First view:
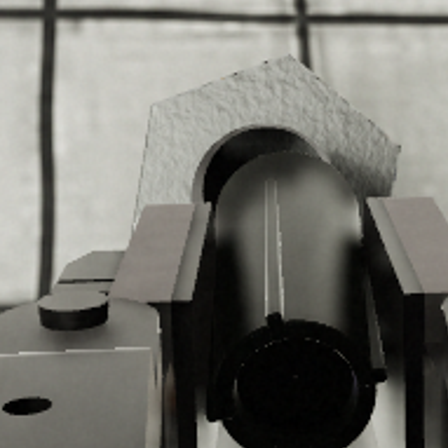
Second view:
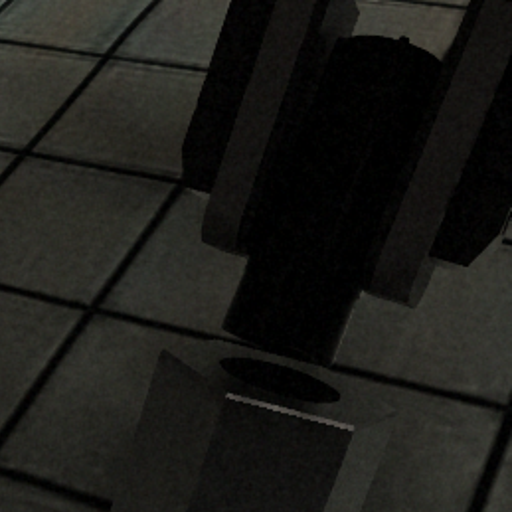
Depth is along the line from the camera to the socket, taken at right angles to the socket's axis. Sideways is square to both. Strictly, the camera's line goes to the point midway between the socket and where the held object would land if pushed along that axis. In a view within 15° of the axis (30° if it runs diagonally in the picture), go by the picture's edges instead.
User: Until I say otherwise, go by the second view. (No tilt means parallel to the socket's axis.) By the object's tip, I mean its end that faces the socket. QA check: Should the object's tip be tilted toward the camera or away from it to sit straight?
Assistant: The tip should be tilted 18° away from the camera.
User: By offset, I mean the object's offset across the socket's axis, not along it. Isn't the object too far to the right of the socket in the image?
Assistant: No
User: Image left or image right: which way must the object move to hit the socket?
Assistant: Image right
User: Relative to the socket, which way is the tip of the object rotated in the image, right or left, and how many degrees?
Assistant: Left, 3 degrees
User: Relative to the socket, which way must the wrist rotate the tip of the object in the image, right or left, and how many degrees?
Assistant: Right, 3 degrees
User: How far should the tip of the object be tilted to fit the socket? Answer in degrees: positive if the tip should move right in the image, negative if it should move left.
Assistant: +3°
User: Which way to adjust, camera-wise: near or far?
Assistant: Near.
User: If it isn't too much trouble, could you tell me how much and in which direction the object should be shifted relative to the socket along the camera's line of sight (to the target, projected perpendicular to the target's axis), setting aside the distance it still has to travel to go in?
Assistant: 2.7 mm toward the camera
